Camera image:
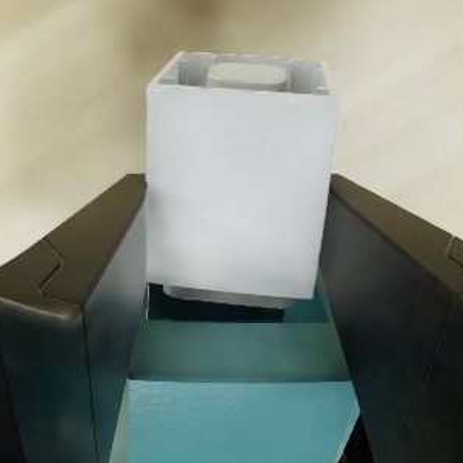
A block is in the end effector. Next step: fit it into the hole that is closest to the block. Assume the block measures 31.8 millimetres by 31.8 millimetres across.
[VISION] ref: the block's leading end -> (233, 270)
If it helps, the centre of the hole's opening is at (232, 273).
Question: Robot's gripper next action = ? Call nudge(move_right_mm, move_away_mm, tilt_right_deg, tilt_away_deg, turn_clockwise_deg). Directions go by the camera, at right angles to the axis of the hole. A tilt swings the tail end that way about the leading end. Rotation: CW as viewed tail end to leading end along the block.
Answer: nudge(-0.3, 0.2, 2, 0, -11)

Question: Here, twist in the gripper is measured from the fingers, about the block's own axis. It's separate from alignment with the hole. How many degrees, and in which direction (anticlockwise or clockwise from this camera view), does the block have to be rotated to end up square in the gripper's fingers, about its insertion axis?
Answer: 10°, anticlockwise

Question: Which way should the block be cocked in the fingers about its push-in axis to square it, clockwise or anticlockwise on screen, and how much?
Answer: anticlockwise, 10°

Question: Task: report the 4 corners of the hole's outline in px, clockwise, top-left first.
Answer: (151, 231), (296, 236), (330, 322), (146, 319)

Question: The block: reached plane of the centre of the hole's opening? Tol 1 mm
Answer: Yes

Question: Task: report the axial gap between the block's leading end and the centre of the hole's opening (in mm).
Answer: 1.0 mm

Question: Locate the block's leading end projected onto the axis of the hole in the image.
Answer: (232, 269)

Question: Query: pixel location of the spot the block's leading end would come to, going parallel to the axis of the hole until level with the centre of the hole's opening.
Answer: (233, 274)
